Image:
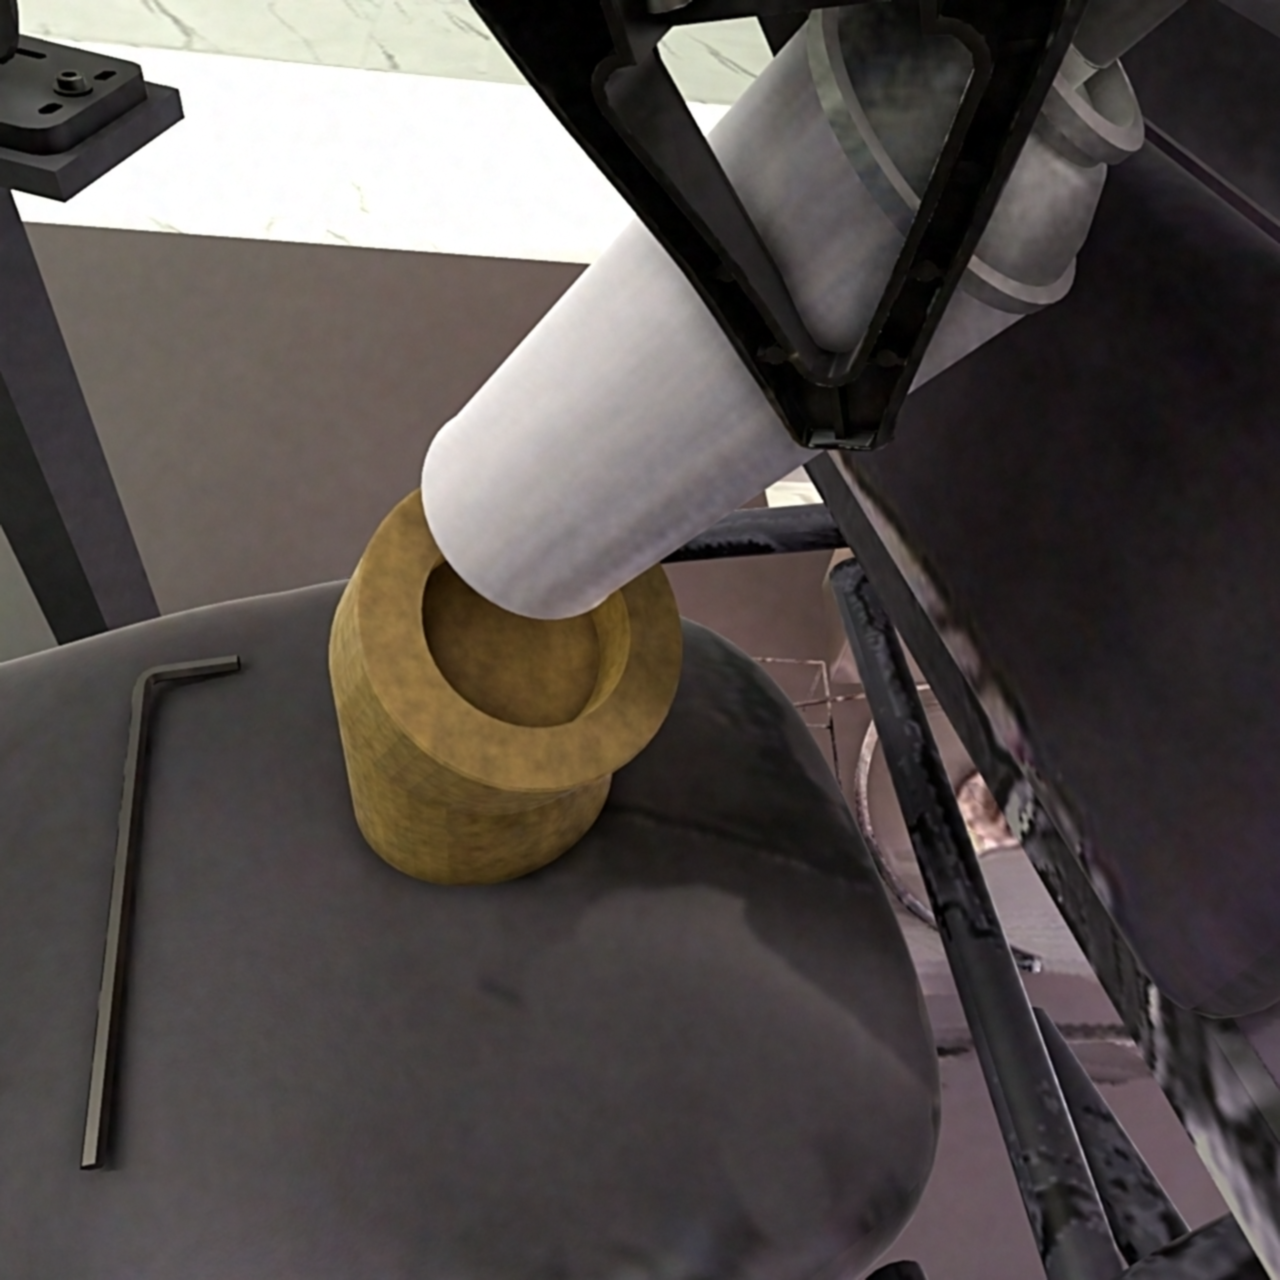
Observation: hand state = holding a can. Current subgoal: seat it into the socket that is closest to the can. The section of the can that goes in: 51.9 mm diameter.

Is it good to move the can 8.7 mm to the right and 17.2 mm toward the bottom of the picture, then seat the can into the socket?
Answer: Not yet. Swing the can's back end 11° to the left and 5° toward the bottom of the picture, pivoting on its leading end. Then make that move, and guide it straight in.
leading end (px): (527, 513)
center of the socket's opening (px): (530, 620)
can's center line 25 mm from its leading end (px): (587, 460)
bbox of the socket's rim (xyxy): [421, 519, 630, 727]
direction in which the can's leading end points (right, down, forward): [-0.58, 0.34, 0.74]
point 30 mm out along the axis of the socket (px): (576, 576)
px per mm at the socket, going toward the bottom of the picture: 3.9
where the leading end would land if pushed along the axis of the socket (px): (498, 548)
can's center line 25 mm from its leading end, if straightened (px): (567, 463)
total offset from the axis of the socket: 19.3 mm
